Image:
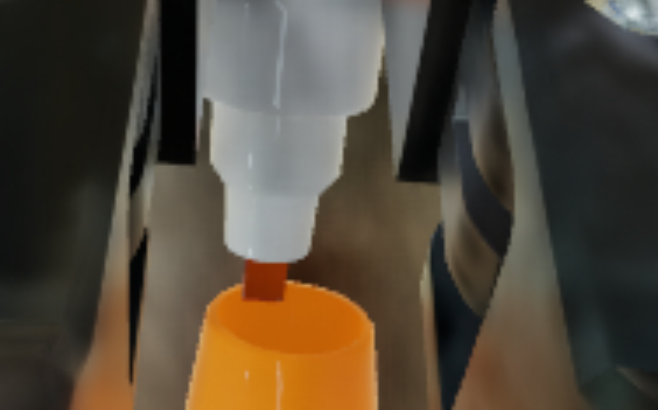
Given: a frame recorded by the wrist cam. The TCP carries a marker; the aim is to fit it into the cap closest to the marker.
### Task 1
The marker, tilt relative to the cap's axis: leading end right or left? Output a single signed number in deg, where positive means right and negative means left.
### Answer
-0.2

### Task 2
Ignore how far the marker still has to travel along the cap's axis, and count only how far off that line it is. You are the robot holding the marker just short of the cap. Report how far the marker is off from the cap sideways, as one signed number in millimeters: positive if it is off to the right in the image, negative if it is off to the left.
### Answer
-2.6 mm

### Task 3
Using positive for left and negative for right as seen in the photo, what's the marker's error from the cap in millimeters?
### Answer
+2.6 mm

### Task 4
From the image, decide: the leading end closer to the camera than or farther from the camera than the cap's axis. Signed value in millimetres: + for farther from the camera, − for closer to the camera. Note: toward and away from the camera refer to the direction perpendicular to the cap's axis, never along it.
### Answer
-2.0

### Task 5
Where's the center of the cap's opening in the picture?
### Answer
(290, 317)

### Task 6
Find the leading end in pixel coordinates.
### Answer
(260, 309)

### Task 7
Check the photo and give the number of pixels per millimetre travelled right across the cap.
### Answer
11.3

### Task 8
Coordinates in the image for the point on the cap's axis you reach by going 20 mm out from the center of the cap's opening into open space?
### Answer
(310, 93)

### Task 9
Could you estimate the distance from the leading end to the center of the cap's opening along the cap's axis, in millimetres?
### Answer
1.3 mm

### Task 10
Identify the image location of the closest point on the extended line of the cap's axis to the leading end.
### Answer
(291, 302)

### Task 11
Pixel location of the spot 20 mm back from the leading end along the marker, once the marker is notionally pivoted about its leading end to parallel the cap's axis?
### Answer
(281, 80)

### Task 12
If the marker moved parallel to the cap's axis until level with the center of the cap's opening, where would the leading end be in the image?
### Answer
(259, 324)

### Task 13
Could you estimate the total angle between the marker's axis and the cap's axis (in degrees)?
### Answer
0.5 deg

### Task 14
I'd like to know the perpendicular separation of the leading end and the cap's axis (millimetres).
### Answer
3.3 mm
